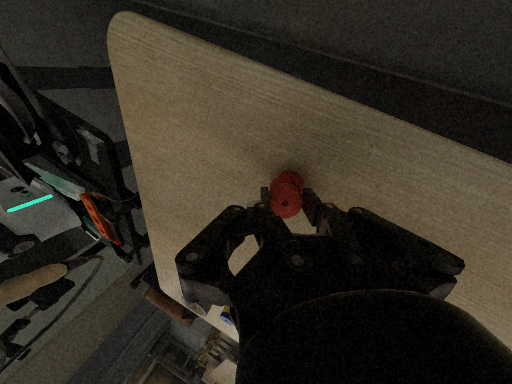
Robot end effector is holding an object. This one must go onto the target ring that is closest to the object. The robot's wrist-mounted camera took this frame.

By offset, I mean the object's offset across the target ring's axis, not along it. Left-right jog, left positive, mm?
2.6 mm

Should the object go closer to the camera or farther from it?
Farther

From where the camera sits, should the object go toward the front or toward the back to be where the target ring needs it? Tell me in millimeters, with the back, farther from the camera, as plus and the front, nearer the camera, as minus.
+2.1 mm

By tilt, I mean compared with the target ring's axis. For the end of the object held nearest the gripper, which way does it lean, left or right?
right

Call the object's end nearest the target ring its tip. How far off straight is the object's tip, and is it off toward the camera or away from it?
22°, away from the camera
